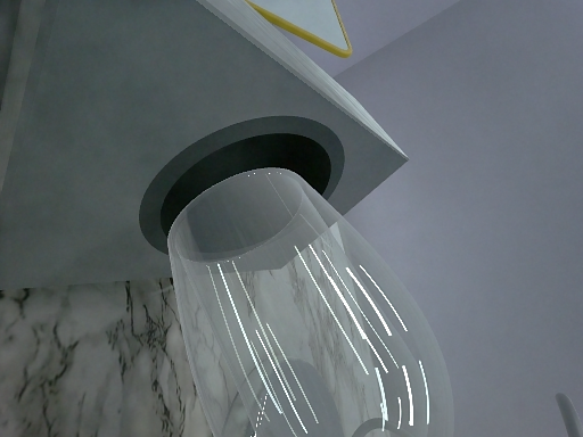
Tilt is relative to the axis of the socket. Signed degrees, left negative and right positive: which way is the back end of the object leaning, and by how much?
+4°
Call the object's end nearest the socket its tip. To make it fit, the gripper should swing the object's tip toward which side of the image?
Right
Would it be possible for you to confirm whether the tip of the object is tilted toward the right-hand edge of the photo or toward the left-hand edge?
It is tilted toward the left-hand edge.
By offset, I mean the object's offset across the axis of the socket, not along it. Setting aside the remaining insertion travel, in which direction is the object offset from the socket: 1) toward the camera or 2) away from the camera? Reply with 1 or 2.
2
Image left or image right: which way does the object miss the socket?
Image left
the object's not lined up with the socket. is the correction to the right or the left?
to the right
